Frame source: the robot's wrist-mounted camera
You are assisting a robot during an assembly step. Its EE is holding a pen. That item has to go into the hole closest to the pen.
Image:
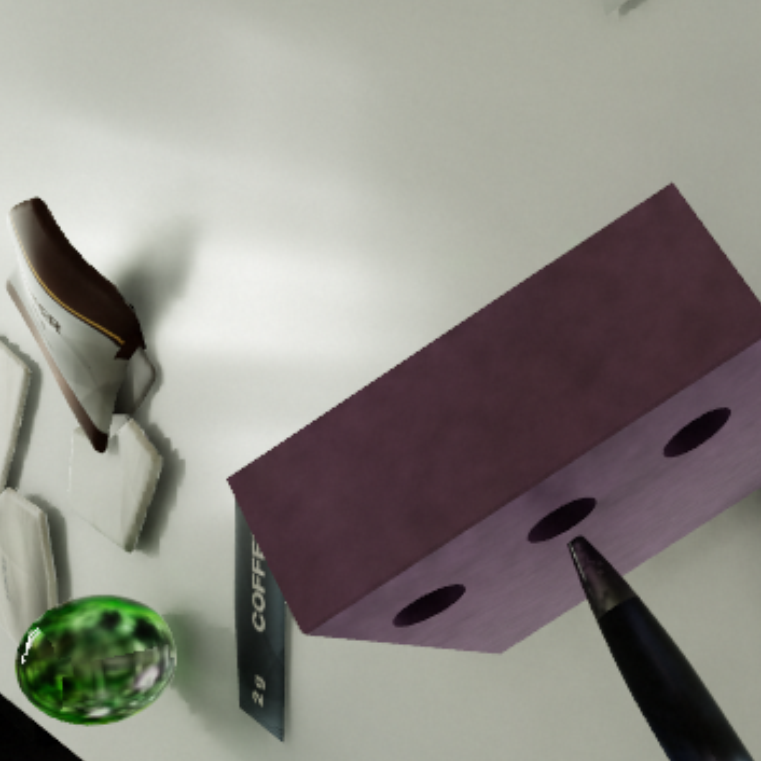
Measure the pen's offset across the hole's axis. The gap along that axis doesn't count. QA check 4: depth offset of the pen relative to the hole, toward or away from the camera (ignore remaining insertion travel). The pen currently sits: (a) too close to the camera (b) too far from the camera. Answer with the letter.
b
